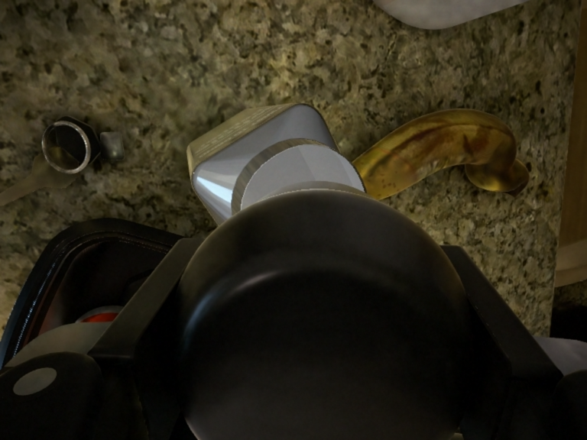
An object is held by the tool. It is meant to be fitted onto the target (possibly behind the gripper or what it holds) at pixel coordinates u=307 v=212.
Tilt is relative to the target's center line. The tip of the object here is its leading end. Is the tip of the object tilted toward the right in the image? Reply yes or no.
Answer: yes

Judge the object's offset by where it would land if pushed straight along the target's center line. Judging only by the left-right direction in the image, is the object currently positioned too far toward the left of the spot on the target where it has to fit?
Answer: Yes

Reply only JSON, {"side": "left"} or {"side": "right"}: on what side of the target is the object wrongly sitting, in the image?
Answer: {"side": "left"}

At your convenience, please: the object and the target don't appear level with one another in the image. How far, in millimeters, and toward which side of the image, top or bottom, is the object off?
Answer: Toward the bottom, 9.4 mm
